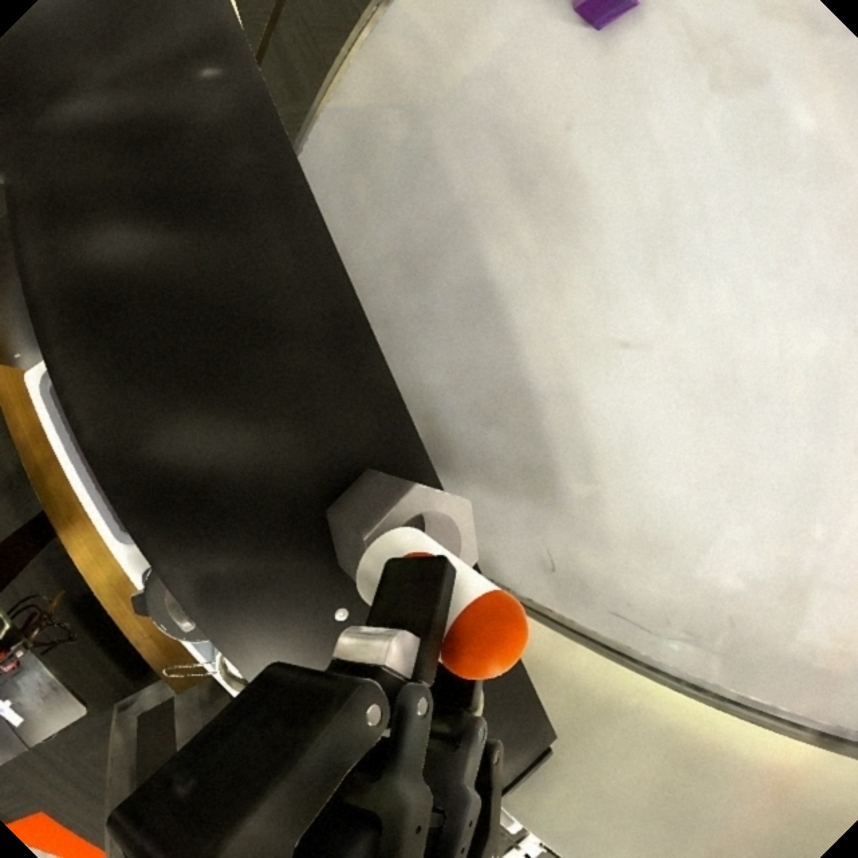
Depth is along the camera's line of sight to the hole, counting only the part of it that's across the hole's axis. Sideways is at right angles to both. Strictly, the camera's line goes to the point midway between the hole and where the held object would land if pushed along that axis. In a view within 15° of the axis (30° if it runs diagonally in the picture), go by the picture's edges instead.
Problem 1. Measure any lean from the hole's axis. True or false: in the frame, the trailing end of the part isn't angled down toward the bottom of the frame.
False

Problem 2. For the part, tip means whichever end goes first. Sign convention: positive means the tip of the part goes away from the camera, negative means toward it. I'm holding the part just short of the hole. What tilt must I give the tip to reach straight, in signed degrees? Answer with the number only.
10

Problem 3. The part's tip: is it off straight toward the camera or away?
Toward, by 10°.

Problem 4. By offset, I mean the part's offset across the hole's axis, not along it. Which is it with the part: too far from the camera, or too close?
Too close to the camera, 14.6 mm.

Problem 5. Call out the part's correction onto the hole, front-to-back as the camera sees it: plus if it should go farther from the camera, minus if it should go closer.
+14.6 mm

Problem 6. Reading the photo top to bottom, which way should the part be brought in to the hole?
Toward the top
